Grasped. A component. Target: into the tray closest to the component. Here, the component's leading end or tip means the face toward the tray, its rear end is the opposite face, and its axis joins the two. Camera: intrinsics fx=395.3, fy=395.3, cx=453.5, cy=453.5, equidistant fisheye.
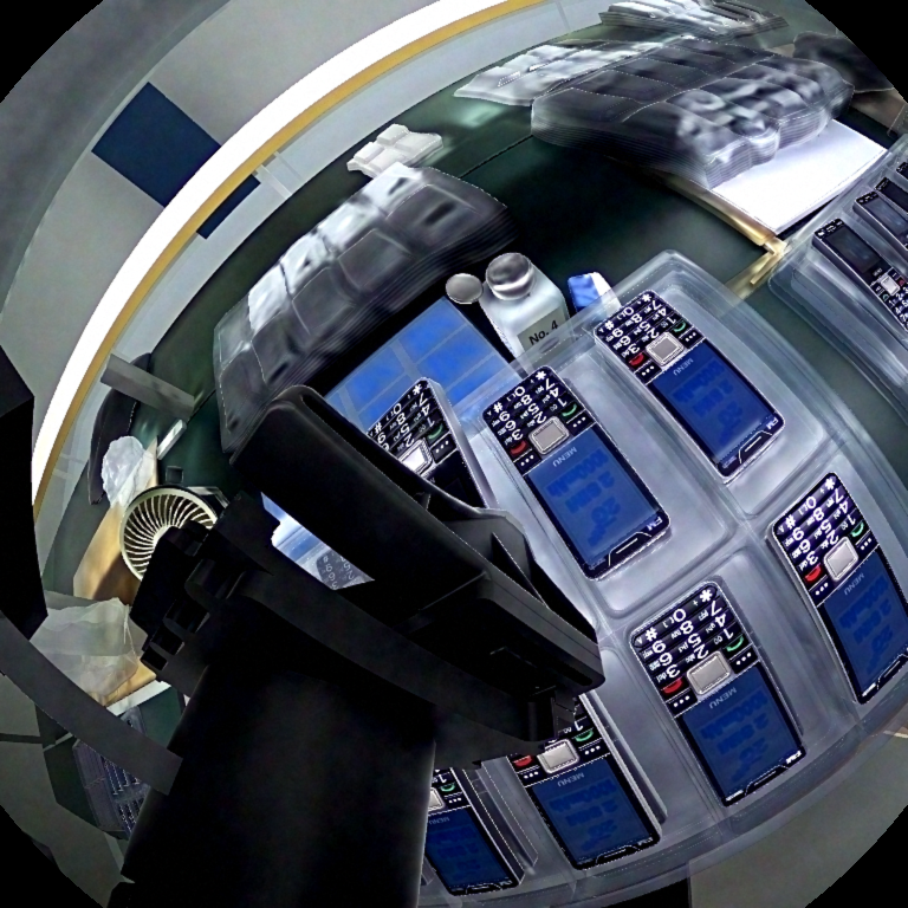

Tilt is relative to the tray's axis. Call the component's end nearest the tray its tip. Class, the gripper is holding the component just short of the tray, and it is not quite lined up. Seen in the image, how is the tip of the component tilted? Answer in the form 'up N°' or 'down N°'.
up 6°
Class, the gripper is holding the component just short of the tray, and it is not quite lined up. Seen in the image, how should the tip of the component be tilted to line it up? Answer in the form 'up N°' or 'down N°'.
down 6°
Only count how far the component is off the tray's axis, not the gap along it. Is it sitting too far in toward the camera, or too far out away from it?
Too far out away from it
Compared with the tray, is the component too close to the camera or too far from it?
Too far
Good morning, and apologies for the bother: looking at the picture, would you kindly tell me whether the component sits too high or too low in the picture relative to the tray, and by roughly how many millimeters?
Too high, by 22.2 mm
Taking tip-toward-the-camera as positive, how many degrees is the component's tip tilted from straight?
11 degrees
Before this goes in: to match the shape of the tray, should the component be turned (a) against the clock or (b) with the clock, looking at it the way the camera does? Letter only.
a
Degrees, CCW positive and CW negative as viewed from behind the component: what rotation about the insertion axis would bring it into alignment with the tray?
4°
